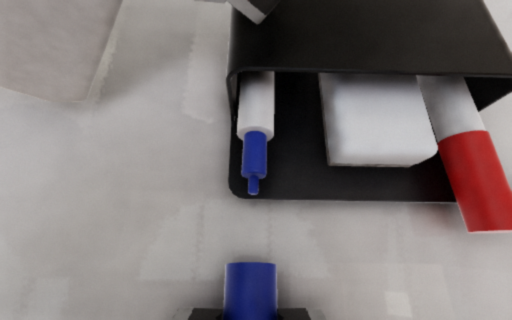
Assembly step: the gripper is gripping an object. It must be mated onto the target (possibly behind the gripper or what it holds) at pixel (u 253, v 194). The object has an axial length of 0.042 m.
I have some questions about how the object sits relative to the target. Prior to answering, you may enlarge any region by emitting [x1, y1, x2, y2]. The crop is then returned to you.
[180, 150, 350, 320]
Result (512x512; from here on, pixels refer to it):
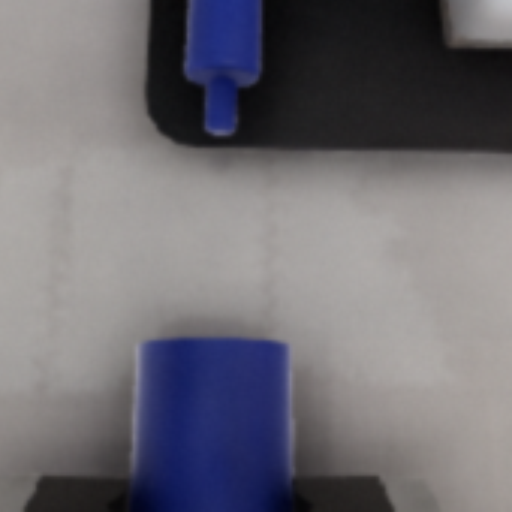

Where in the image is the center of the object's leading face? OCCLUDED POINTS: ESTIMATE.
[214, 346]

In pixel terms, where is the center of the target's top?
[220, 132]

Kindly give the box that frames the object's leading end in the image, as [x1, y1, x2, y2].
[137, 337, 291, 353]

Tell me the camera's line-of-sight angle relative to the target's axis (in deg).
77

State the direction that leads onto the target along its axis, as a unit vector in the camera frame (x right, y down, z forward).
[0.02, -0.93, 0.36]

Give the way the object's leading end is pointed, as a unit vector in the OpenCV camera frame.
[0.01, -0.86, 0.50]

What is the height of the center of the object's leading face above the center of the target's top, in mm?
27.1

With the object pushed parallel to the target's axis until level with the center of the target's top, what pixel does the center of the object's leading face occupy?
[219, 129]

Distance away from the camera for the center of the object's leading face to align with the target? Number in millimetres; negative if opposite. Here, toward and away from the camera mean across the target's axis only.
2.0

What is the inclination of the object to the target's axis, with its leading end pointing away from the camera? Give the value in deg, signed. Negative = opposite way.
9

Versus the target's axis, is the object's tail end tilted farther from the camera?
no
